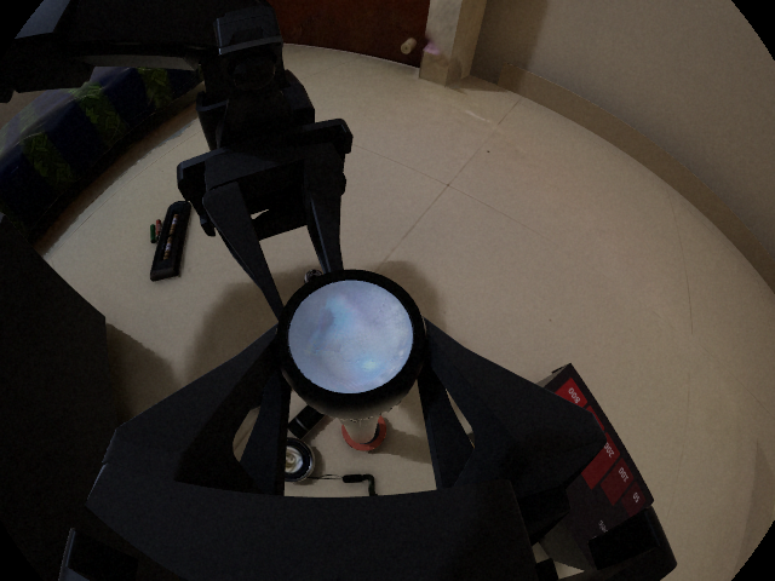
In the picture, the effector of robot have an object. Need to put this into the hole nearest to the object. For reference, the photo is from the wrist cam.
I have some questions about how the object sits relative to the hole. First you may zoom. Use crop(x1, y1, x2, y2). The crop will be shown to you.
crop(280, 370, 410, 500)
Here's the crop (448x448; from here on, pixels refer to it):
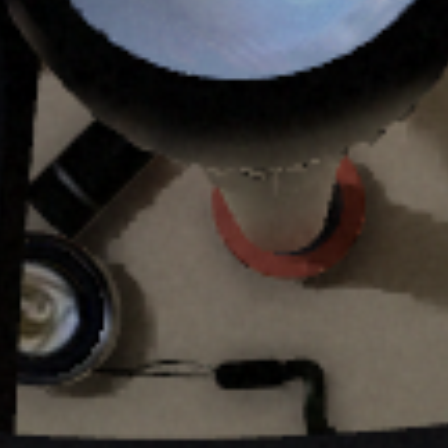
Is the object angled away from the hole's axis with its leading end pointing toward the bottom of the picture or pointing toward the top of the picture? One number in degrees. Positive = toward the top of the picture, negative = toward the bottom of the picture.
-1
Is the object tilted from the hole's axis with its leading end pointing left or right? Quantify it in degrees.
1° right
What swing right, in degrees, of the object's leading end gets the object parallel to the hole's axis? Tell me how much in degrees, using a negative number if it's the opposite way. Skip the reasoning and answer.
-1
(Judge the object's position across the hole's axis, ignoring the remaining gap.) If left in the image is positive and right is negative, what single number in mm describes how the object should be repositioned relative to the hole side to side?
-2 mm
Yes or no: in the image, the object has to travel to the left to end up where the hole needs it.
No
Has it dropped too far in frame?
Yes
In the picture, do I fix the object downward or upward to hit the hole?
Fix it upward in the picture.
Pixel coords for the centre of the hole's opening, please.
(288, 202)
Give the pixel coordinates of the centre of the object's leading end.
(280, 208)
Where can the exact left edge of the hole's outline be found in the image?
(241, 201)
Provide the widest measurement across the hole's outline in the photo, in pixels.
95
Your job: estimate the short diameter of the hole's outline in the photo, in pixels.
91
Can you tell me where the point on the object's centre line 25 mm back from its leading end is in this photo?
(279, 198)
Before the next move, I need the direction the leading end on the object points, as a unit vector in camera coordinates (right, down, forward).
[-0.06, 0.54, 0.84]
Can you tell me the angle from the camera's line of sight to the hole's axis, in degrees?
6
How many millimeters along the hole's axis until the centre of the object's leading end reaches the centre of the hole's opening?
Hard to tell from nearly end-on: roughly 0 to 27 mm. A look from the side would settle it.
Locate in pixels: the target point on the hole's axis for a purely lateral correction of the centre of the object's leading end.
(289, 201)
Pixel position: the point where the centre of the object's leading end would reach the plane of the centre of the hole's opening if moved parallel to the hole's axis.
(280, 209)
